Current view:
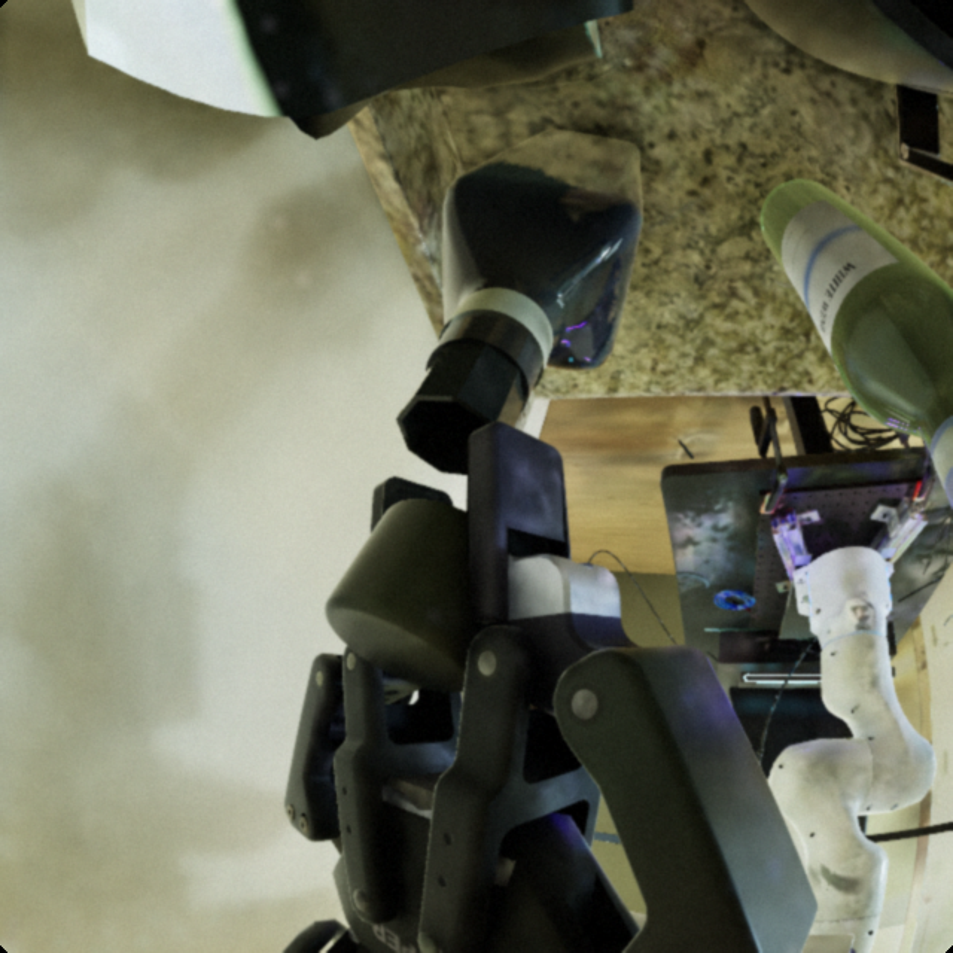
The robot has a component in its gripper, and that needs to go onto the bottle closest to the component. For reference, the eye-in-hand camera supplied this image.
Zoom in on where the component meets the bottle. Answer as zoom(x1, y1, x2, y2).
zoom(300, 370, 720, 790)
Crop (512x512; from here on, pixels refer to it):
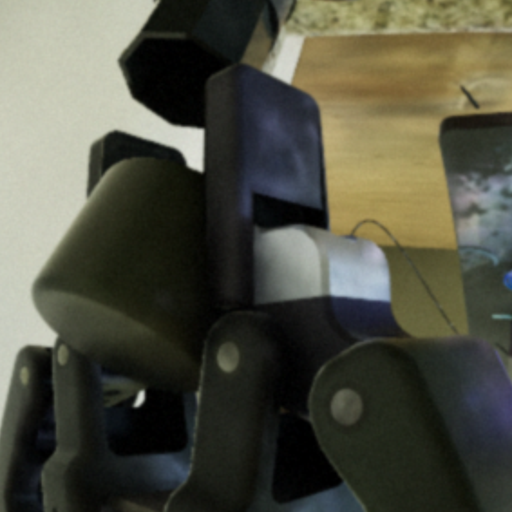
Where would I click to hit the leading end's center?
(182, 222)
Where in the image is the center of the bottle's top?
(181, 83)
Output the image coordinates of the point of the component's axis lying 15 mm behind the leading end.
(145, 291)
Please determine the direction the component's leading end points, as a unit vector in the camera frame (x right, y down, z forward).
[0.36, -0.65, 0.67]
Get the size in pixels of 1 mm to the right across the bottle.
5.2
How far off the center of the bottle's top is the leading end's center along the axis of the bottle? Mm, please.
23.9 mm
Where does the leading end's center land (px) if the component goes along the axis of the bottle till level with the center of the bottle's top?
(222, 125)
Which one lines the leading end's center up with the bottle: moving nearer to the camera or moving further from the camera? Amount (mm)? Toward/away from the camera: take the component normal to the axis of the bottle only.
6.4 mm nearer
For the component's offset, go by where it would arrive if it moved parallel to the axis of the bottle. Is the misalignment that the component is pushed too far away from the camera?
Yes
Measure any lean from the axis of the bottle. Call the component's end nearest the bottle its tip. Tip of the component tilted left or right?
Right
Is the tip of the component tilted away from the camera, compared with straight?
Yes
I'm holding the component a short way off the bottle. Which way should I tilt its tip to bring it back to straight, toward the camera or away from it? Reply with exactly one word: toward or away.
toward
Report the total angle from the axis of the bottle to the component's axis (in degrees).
6
